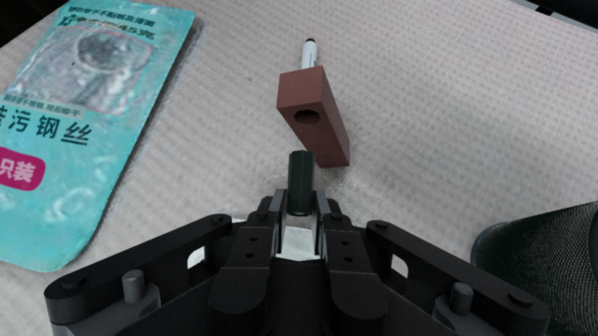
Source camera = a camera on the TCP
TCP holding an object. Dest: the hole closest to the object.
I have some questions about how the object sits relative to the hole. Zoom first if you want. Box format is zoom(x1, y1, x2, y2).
zoom(230, 70, 390, 230)
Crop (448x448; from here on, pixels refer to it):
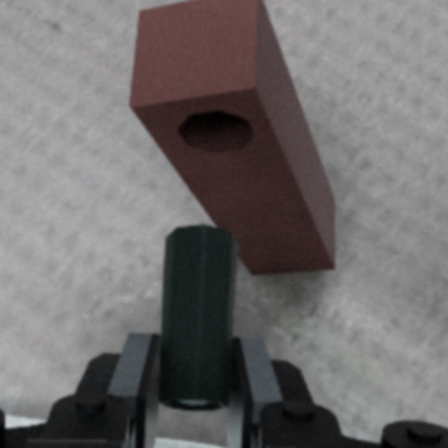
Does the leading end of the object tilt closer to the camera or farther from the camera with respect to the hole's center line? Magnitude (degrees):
0 deg
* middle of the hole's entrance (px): (216, 132)
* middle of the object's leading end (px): (201, 239)
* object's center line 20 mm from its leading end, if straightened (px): (196, 326)
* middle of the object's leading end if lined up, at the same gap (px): (210, 227)
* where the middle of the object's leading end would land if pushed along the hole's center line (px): (207, 147)
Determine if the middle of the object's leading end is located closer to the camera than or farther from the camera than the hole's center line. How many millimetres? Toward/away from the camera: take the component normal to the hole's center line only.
6.5 mm farther
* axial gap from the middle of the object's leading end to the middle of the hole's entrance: 23.3 mm
